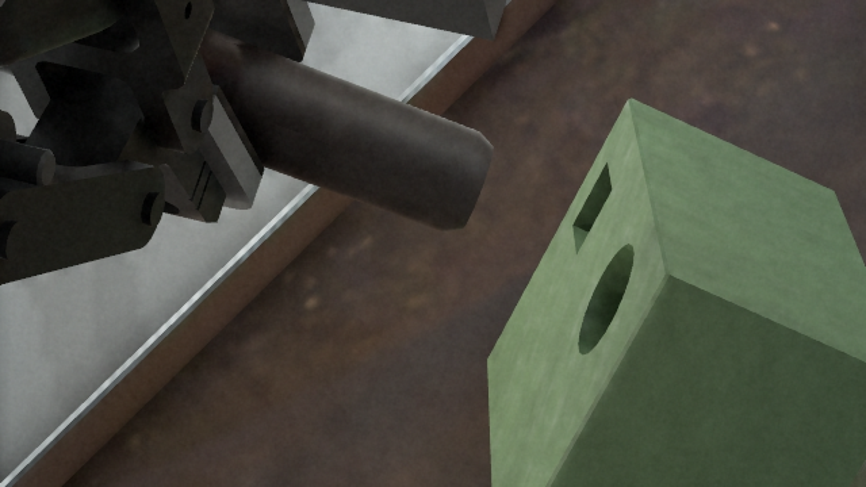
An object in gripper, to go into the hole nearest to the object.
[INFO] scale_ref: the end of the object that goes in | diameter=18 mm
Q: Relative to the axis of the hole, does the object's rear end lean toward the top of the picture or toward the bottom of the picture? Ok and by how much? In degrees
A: down, 3.5°
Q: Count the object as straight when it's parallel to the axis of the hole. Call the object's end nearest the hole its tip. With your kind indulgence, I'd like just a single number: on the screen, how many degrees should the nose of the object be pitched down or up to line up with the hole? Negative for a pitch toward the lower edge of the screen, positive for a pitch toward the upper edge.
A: -3.5°
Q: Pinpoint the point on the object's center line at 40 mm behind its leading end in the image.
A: [252, 103]
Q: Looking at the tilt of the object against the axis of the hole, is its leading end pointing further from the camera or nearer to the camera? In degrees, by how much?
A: nearer, 3.8°
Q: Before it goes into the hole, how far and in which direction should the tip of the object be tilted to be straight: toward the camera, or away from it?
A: 3.8° away from the camera
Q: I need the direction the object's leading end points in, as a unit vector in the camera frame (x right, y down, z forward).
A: [0.93, 0.35, 0.10]
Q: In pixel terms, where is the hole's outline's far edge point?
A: [592, 293]
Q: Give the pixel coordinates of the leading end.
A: [477, 187]
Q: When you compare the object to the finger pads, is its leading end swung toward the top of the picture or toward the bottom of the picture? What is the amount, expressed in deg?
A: down, 0.8°
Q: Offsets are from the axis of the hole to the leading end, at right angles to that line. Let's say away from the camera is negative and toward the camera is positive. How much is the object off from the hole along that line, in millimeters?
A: +7.9 mm
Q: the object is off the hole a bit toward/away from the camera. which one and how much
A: toward, 7.9 mm
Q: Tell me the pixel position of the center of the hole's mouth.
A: [605, 299]
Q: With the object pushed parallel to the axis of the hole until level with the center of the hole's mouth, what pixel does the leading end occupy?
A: [636, 258]
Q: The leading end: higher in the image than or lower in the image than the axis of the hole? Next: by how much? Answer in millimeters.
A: higher, 8.5 mm
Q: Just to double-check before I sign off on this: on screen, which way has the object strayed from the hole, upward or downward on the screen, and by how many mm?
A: Upward, 8.5 mm
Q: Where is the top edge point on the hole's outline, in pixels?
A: [630, 243]
